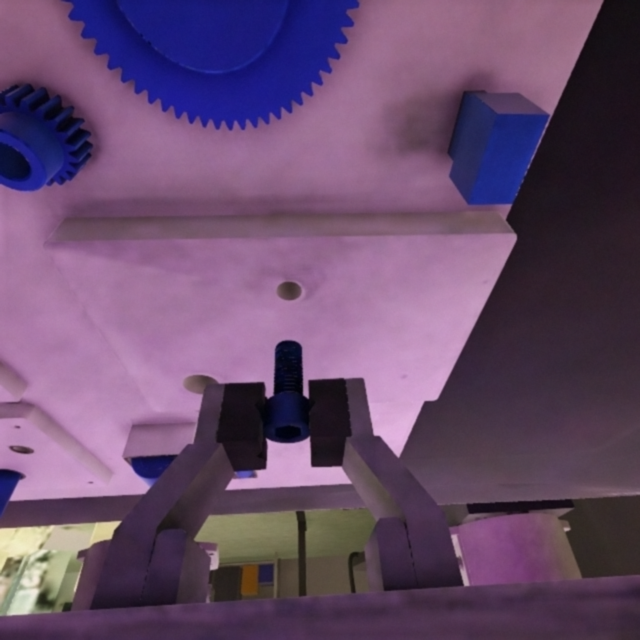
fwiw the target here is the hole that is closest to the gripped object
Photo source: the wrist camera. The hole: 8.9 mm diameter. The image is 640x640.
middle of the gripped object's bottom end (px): (288, 347)
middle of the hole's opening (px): (289, 291)
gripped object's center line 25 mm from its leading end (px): (287, 422)
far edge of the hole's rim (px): (289, 300)
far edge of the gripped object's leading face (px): (288, 356)
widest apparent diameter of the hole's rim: 25 px
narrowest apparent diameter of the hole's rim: 18 px
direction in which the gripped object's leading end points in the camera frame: [-0.05, -0.71, 0.70]

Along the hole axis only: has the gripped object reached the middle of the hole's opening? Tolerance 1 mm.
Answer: no
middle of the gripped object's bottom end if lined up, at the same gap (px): (288, 351)
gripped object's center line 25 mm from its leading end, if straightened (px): (287, 424)
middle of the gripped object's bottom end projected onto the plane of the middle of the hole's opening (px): (289, 287)

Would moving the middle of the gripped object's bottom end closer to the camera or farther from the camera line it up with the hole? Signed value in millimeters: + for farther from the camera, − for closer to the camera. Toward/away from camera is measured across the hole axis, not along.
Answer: 2

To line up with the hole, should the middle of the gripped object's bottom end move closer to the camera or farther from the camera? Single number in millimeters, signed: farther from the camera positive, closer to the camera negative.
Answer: 2

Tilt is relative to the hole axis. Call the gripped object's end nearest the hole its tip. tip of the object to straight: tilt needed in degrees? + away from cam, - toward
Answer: -2°

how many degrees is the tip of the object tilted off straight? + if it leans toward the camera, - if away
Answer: -2°
